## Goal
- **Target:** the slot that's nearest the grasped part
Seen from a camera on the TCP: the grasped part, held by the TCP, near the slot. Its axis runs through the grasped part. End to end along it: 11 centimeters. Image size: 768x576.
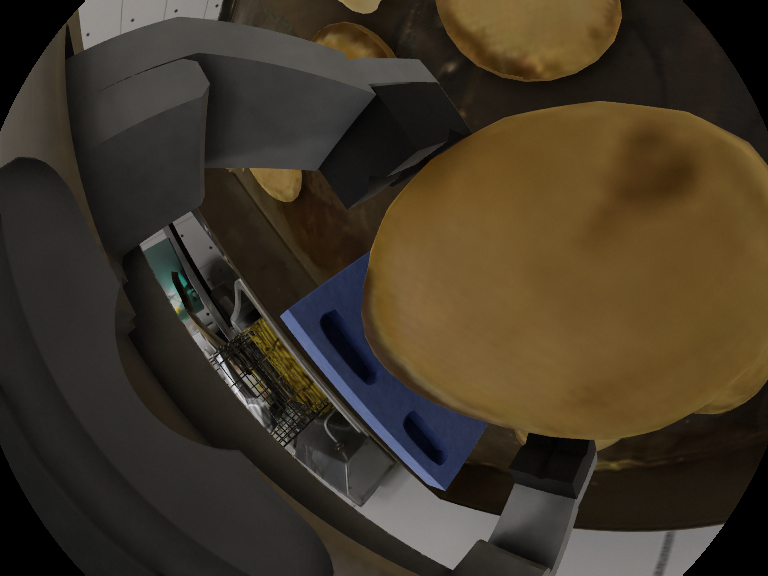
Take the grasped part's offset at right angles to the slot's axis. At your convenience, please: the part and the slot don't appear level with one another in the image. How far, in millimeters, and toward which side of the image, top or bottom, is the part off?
Toward the bottom, 5.8 mm
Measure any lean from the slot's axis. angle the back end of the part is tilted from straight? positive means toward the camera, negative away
+5°
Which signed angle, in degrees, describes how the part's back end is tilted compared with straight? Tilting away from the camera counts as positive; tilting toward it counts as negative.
-5°
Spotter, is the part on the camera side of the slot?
Yes
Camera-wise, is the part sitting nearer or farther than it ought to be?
nearer
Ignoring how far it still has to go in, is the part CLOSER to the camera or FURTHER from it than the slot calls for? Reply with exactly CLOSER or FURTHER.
CLOSER
